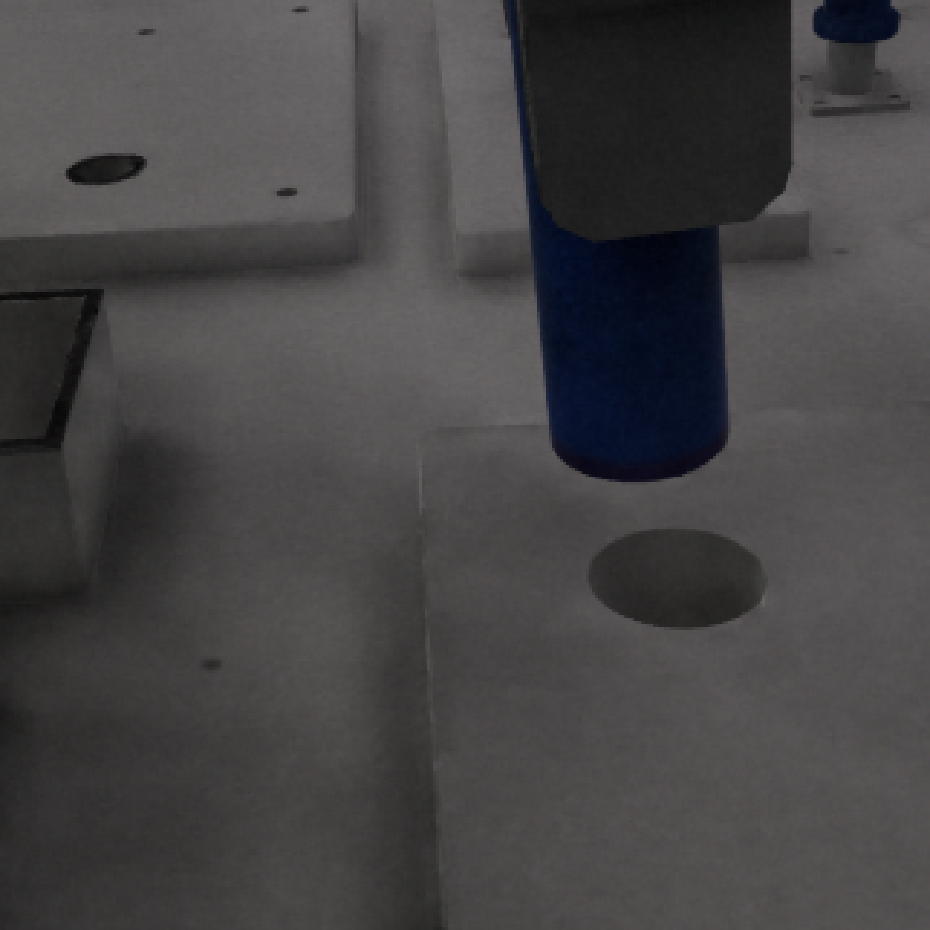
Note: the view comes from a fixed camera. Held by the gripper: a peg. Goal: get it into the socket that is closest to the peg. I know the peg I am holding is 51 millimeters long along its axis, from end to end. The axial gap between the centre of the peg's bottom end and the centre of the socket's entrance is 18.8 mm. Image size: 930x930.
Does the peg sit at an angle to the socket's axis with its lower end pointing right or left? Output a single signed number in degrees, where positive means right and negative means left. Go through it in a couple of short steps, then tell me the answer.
Lower end at (639, 438)
10 mm back along its center line: (632, 340)
If it were straight, that would be at (640, 339)
The difference has a component of 7.8 px left
At about 11.59 px/mm, that's 7.8 / 11.59 = 0.7 mm
Its tail end leans asin(0.7 / 10) = 4° that way, so its lower end points right
Final answer: 4
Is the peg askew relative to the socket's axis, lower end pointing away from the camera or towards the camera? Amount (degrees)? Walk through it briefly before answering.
Lower end at (639, 438)
10 mm back along its center line: (632, 340)
If it were straight, that would be at (640, 339)
The difference has a component of 1.0 px towards the camera
At about 5.33 px/mm, that's 1.0 / 5.33 = 0.2 mm
Its tail end leans asin(0.2 / 10) = 1° that way, so its lower end points away from the camera
Final answer: Away, 1 deg
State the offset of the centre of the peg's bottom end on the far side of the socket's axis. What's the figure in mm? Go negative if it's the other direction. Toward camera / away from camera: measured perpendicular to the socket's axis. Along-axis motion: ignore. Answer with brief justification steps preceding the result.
Lower end at (639, 438), socket at (677, 575)
Gap along the axis ≈ 18.8 mm
Pushed straight in, it lands at (638, 608)
Its miss has a component of 34.1 px towards the camera
Scale that way ≈ 6.03 px/mm
Offset = 34.1 / 6.03 = 5.7 mm
Final answer: -5.7
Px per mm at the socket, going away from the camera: 5.9
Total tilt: 4 deg
